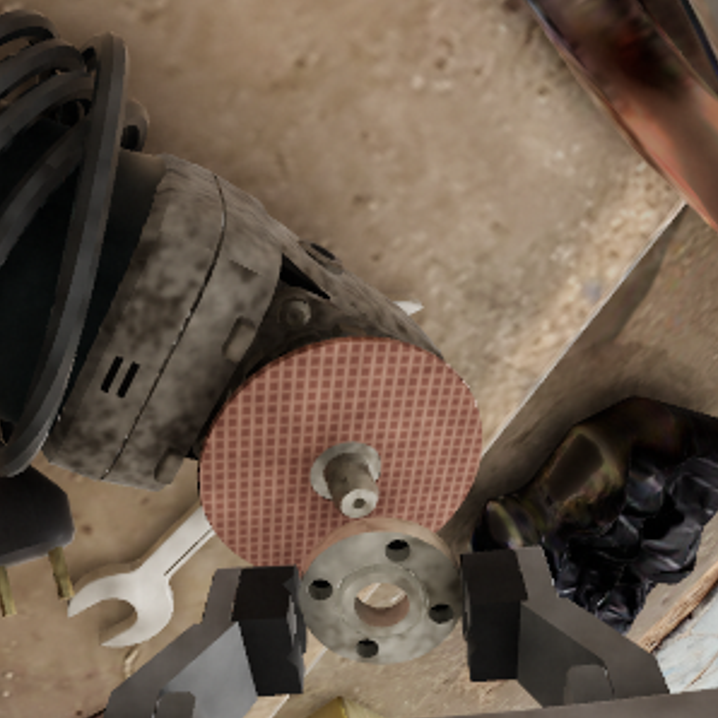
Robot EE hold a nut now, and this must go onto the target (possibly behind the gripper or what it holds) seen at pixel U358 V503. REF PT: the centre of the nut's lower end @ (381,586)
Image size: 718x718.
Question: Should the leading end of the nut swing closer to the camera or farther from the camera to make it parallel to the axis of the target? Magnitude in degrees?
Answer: 15 degrees closer
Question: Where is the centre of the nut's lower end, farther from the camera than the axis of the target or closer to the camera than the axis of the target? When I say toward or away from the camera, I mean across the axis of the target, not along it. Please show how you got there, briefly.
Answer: Leading end at (381,586), target at (358,503)
Gap along the axis ≈ 21.7 mm
Pushed straight on, it lands at (352,512)
Its miss has a component of 6.1 px farther from the camera
Scale that way ≈ 3.59 px/mm
Offset = 6.1 / 3.59 = 1.7 mm
=> Farther
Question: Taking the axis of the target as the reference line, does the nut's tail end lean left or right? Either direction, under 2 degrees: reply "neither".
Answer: Left
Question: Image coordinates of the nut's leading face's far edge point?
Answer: (401,645)
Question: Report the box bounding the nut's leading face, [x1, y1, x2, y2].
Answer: [301, 516, 461, 648]
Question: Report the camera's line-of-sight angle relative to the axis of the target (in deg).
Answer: 42
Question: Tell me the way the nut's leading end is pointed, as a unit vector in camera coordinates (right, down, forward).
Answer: [-0.04, -0.51, 0.86]
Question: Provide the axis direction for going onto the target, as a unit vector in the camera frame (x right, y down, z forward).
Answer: [-0.31, -0.64, 0.70]
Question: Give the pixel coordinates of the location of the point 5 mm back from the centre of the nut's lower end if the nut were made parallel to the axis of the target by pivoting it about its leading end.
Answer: (389,605)
